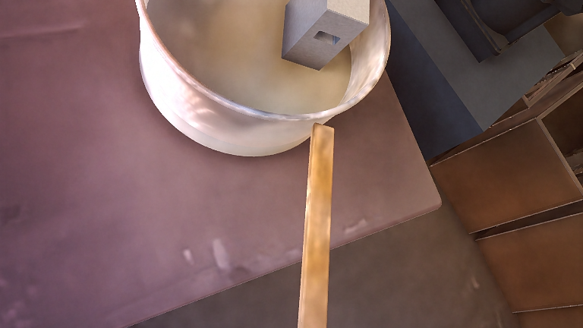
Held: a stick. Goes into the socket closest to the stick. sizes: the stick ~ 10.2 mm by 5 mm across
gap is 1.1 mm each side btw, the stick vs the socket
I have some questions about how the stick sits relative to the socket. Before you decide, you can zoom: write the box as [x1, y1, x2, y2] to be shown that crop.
[140, 0, 430, 290]
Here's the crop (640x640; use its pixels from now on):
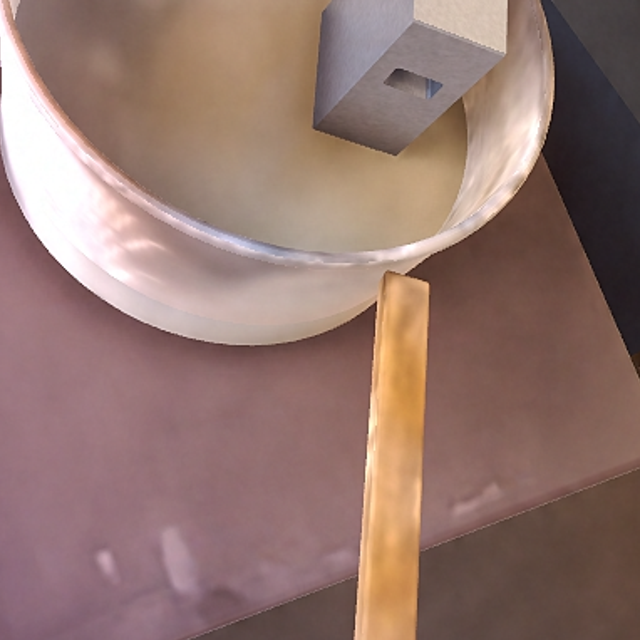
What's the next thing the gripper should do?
Tilt the stick's rear end 13° to the far side, pivoting on its leading end. Roll it 6° clockwise, as seen from its rear end. Move the stick 2 mm to the far side. Then slide it straight in.
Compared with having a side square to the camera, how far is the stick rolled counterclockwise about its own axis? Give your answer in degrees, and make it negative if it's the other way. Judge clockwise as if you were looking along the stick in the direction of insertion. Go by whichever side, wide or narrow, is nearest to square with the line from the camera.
-22
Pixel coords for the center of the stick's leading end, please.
[404, 281]
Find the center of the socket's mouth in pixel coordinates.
[413, 83]
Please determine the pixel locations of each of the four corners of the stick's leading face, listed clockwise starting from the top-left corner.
[386, 267], [431, 281], [421, 295], [377, 281]
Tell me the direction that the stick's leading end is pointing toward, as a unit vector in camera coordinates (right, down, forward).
[0.07, -0.81, 0.59]
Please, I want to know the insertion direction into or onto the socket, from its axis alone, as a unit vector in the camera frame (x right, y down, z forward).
[0.06, -0.92, 0.39]
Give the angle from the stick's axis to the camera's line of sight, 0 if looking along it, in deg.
50
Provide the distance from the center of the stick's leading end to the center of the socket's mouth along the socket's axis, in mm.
51
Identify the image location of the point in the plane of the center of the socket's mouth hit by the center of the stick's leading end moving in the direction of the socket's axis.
[413, 79]
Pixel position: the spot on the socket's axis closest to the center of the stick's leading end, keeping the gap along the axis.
[403, 285]
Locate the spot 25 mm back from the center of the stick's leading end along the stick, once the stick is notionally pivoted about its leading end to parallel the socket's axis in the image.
[398, 392]
